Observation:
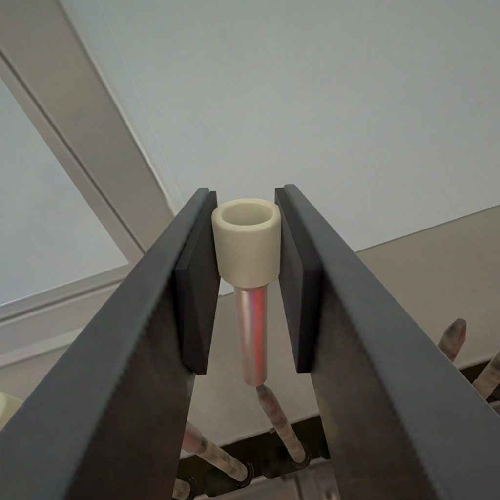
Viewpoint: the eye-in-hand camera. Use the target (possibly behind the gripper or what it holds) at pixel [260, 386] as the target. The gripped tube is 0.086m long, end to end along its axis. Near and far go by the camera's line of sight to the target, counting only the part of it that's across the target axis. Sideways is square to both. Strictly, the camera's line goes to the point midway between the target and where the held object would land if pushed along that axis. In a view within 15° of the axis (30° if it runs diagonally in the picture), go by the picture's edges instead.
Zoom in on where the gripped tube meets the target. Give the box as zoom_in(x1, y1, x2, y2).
zoom_in(220, 320, 320, 420)
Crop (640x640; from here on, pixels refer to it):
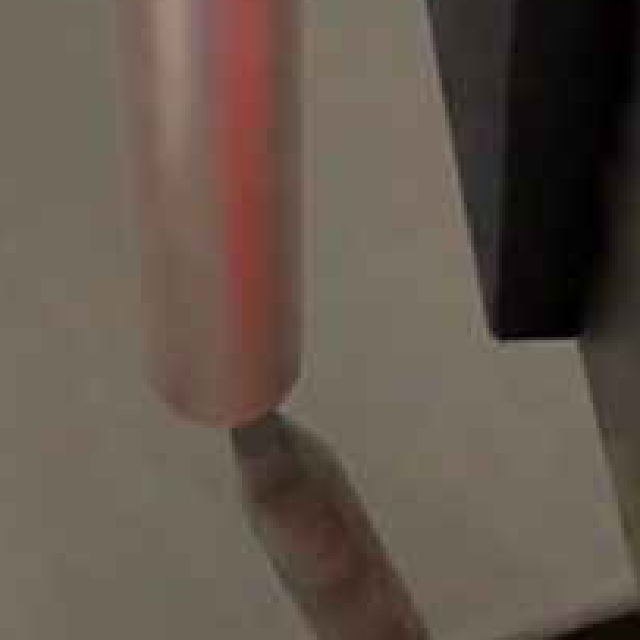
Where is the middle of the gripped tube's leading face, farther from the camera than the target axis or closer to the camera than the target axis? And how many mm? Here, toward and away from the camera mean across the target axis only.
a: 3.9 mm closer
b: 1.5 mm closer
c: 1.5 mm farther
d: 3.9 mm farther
d
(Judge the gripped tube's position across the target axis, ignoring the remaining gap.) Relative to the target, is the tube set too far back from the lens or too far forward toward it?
Too far back from the lens, 3.9 mm.
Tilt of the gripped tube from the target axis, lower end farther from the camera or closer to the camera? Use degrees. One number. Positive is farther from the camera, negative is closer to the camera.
0
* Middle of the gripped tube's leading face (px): (222,347)
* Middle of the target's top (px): (255,428)
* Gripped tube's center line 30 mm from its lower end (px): (210,93)
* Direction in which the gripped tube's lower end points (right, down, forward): [0.04, 0.83, 0.56]
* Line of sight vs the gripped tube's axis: 30 degrees
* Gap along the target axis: 5.6 mm
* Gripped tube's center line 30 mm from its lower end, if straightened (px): (111,149)
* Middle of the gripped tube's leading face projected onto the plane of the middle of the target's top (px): (239,378)
